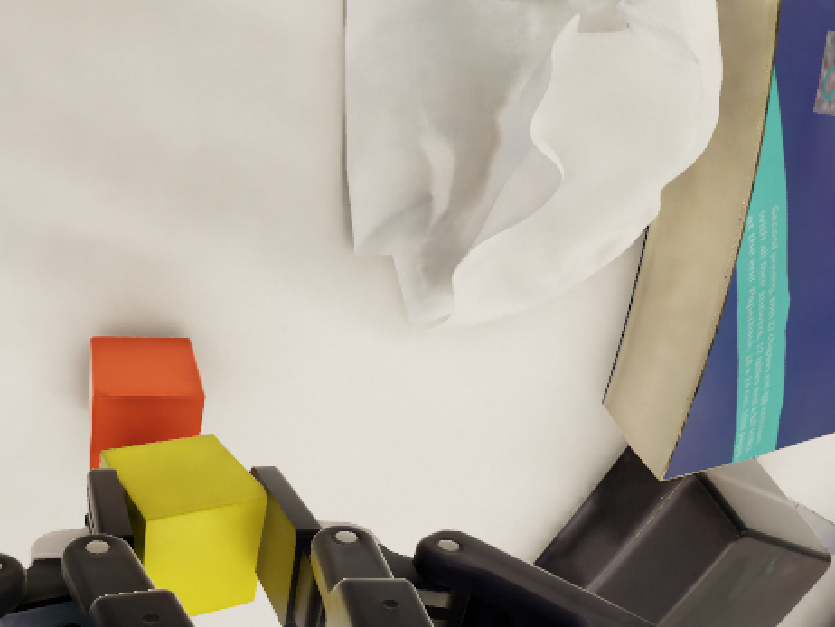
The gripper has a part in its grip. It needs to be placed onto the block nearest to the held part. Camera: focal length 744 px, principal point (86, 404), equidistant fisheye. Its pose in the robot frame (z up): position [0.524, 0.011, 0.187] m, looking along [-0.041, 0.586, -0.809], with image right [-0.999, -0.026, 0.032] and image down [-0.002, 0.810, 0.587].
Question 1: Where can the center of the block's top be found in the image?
(146, 440)
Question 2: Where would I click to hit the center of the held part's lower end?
(155, 494)
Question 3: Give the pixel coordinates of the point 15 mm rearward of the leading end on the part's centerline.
(178, 527)
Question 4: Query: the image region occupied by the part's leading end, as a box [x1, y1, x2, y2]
[98, 432, 213, 552]
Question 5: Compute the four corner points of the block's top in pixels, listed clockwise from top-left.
(93, 395), (207, 395), (194, 480), (89, 481)
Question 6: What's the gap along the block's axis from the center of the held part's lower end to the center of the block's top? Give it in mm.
21.3 mm
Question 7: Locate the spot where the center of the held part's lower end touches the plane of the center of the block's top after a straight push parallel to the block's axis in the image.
(146, 440)
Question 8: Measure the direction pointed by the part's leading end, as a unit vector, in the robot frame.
[0.26, 0.16, -0.95]
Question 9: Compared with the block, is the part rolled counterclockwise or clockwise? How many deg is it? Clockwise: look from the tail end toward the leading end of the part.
Clockwise, 0.4 degrees
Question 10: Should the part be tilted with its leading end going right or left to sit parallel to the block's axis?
Right
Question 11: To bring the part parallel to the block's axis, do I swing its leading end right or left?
Right
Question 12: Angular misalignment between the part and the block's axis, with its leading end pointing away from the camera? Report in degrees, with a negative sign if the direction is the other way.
6.6
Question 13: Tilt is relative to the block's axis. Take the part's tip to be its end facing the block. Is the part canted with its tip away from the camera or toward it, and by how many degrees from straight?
Tip away from the camera, 6.6°
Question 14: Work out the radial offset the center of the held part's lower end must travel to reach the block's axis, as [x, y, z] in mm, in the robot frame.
[0.1, -0.1, 0.0]
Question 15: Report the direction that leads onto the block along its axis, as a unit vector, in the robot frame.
[0.00, 0.00, -1.00]
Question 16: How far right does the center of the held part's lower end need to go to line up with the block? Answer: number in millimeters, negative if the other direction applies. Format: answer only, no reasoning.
-0.1
